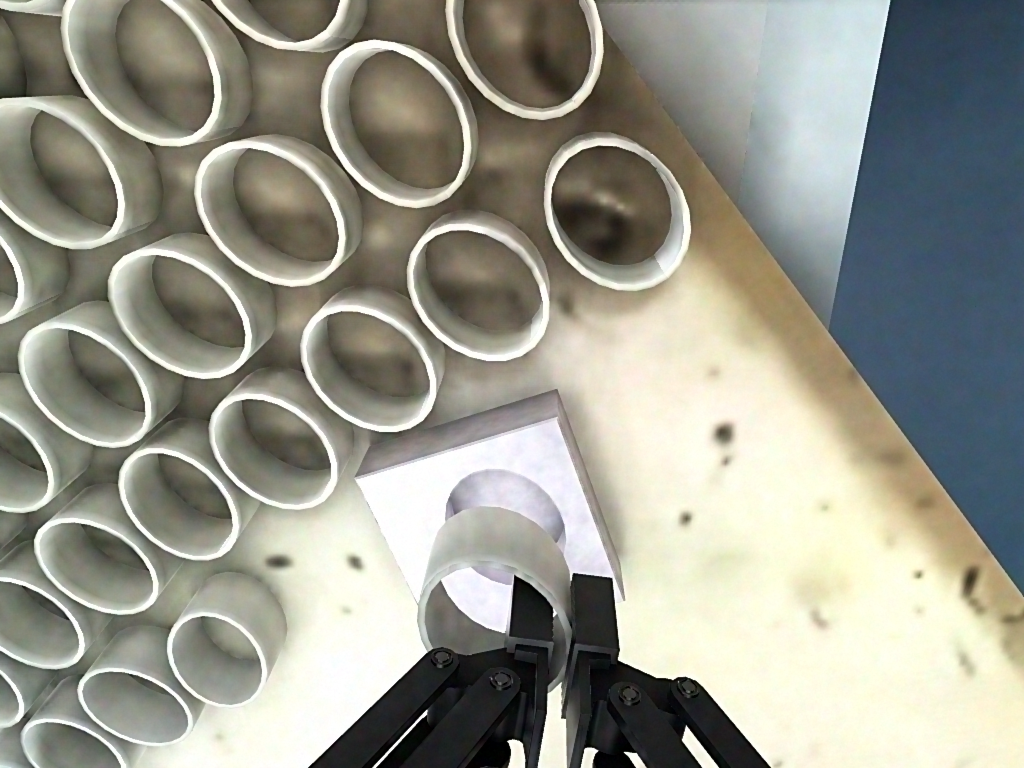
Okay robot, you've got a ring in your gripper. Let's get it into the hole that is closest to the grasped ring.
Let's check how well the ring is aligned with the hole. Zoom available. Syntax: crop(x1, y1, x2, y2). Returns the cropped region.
crop(250, 318, 700, 768)
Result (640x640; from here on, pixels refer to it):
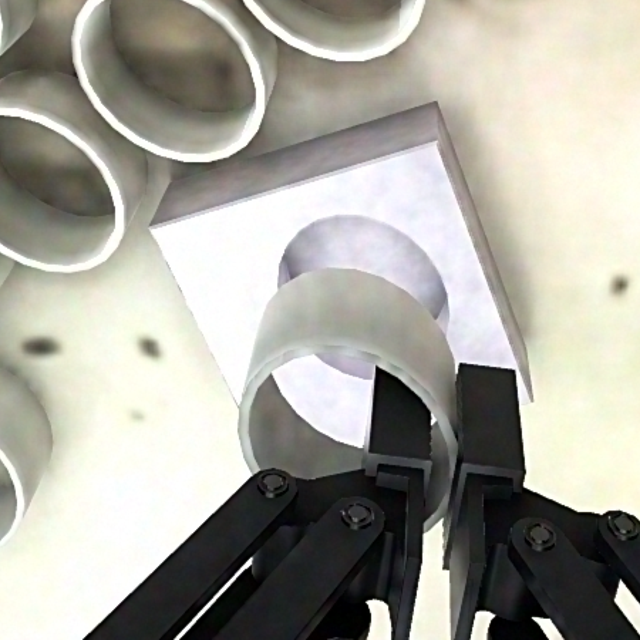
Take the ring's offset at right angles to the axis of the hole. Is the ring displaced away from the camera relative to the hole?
No
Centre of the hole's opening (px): (363, 300)
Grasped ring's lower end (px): (357, 364)
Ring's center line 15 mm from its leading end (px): (350, 435)
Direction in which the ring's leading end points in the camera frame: [0.04, -0.39, 0.92]
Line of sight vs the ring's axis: 38 degrees
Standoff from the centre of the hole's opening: 32 mm
